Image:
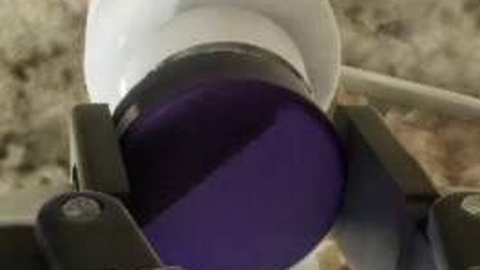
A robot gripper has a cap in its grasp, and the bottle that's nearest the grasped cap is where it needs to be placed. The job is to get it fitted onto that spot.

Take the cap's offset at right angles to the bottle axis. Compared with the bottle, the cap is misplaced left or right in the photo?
Left
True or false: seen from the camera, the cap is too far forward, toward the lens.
False
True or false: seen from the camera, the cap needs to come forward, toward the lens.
True
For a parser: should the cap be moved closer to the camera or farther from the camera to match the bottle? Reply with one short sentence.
It should be moved closer to the camera.
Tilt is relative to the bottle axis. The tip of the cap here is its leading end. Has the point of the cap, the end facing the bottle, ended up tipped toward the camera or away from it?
Away from it
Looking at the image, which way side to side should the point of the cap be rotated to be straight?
Right
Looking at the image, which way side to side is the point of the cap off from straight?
Left
